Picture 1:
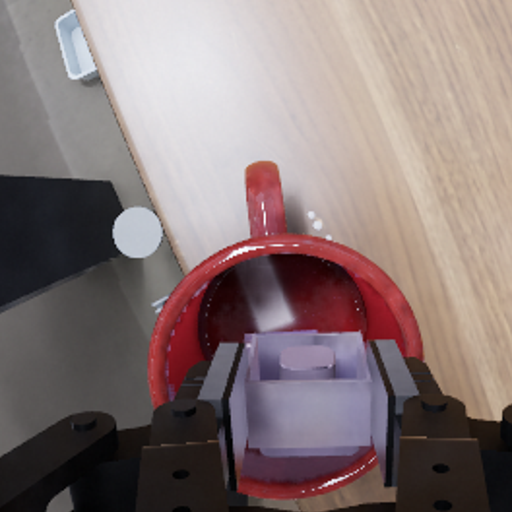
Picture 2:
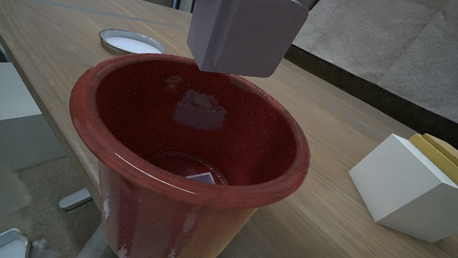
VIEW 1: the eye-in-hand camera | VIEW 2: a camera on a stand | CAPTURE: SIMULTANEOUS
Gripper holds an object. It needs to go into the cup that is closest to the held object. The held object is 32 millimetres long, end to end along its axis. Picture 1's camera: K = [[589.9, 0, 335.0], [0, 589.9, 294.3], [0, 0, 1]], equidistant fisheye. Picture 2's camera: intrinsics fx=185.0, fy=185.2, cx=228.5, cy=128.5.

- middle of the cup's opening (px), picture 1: (287, 377)
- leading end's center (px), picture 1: (307, 362)
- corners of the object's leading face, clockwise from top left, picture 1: (252, 334), (360, 331), (360, 389), (256, 392)
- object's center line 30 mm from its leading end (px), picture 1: (308, 412)
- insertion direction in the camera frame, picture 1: [-0.11, -0.17, 0.98]
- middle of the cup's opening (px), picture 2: (213, 101)
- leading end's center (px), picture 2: (227, 61)
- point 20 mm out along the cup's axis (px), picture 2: (229, 55)
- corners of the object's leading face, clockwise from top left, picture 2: (186, 42), (247, 54), (266, 77), (199, 70)
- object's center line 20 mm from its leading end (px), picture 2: (248, 11)
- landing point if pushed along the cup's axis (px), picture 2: (217, 91)
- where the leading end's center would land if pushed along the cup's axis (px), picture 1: (304, 350)

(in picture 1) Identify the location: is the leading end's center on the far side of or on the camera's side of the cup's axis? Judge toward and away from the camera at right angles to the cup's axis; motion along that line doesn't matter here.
camera's side

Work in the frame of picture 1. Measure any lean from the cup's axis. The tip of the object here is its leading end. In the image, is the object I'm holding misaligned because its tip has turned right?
Yes

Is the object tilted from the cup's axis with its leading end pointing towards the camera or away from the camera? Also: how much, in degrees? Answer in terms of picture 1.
towards, 8°
